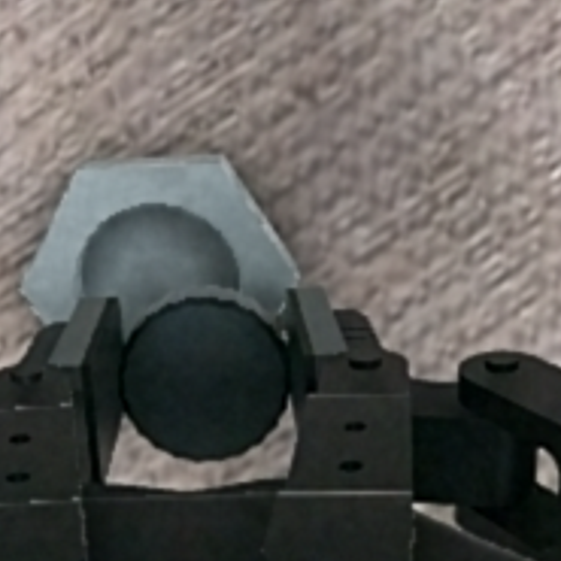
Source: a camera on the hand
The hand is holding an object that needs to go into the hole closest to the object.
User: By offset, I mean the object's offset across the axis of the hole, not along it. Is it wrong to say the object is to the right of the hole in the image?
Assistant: No
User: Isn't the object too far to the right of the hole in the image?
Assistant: Yes
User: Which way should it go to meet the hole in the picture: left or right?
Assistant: Left
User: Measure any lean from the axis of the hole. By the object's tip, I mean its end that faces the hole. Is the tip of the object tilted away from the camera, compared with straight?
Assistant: Yes
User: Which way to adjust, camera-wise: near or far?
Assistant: Near.
